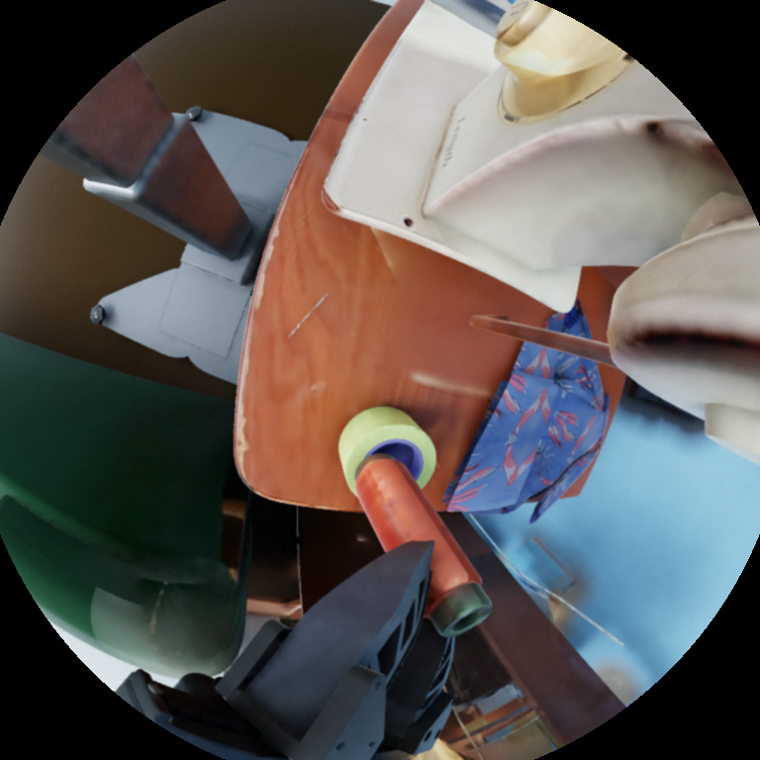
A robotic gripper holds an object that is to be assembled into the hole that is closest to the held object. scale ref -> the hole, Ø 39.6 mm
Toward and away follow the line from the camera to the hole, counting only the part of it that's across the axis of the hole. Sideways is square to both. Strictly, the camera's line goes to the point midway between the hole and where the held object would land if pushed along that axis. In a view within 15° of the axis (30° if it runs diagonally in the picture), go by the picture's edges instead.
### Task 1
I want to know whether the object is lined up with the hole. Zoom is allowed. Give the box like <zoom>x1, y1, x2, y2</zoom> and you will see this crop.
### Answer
<zoom>250, 420, 530, 700</zoom>
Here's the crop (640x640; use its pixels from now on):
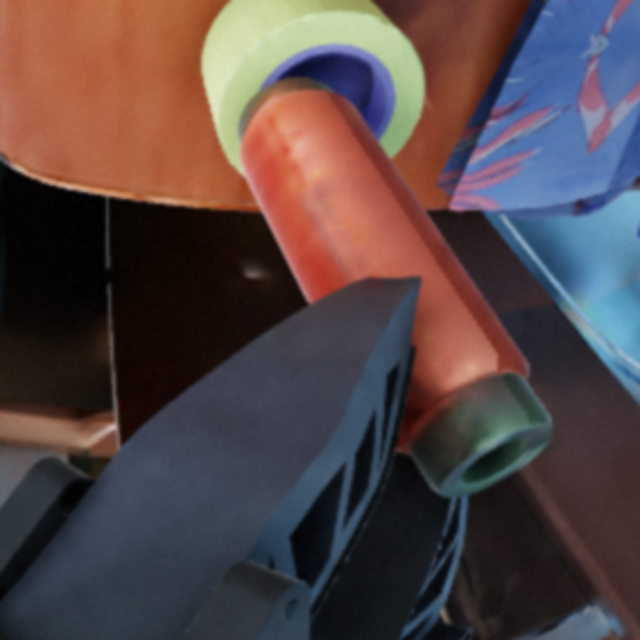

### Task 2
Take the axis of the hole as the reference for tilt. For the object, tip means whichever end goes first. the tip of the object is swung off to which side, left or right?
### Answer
left
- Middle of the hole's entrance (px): x=325, y=111
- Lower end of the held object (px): x=290, y=124
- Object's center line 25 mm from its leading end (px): x=319, y=172
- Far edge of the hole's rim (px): x=348, y=156
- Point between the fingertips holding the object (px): x=453, y=317
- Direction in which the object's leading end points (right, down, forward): [-0.31, -0.21, 0.93]
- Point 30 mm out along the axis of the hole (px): x=359, y=170
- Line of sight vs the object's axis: 36 deg
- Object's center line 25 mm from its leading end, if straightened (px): x=314, y=175
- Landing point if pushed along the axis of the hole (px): x=289, y=121
